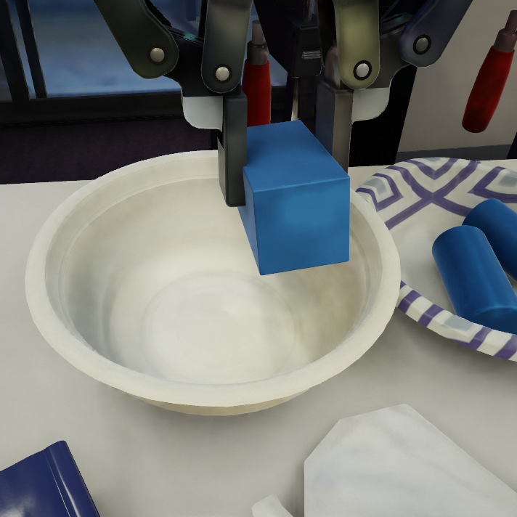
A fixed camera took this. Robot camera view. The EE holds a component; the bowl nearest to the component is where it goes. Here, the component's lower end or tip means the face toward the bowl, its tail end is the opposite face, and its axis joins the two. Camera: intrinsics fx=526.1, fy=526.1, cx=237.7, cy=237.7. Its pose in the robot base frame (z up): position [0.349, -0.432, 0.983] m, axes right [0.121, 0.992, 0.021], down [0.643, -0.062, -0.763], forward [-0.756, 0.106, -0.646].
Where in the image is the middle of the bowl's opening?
(215, 244)
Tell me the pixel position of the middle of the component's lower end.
(284, 226)
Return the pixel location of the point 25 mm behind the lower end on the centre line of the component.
(280, 163)
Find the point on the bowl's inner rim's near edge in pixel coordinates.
(199, 384)
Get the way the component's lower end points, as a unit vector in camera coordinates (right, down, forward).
[0.10, 0.86, 0.49]
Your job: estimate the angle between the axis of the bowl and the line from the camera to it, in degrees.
49 degrees
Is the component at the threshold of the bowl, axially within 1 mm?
no
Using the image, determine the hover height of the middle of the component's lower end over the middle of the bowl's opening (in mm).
26 mm
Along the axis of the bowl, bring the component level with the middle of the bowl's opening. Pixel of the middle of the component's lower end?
(279, 276)
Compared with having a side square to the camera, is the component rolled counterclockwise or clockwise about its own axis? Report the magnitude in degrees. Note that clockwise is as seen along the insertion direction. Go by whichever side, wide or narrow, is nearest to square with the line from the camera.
counterclockwise, 11 degrees
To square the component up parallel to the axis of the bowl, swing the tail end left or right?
right
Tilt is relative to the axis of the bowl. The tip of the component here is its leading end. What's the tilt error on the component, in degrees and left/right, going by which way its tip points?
7° right
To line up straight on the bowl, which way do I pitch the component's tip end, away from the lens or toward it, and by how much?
Away from the lens, 10°
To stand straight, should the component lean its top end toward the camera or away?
toward
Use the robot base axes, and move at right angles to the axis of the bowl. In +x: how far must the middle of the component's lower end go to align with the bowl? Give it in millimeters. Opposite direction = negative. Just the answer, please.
-22
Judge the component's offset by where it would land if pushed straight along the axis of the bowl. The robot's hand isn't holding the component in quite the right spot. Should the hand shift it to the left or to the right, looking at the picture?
It should shift it to the left.
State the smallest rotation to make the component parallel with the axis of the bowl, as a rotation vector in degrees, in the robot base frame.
[-5, 11, 0]
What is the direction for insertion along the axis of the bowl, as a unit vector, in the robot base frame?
[0.00, 0.00, -1.00]
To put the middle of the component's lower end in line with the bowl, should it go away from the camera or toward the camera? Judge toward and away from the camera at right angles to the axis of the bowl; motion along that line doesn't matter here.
away
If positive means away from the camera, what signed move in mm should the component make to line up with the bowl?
+18 mm
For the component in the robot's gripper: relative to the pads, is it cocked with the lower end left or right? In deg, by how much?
right, 5 degrees
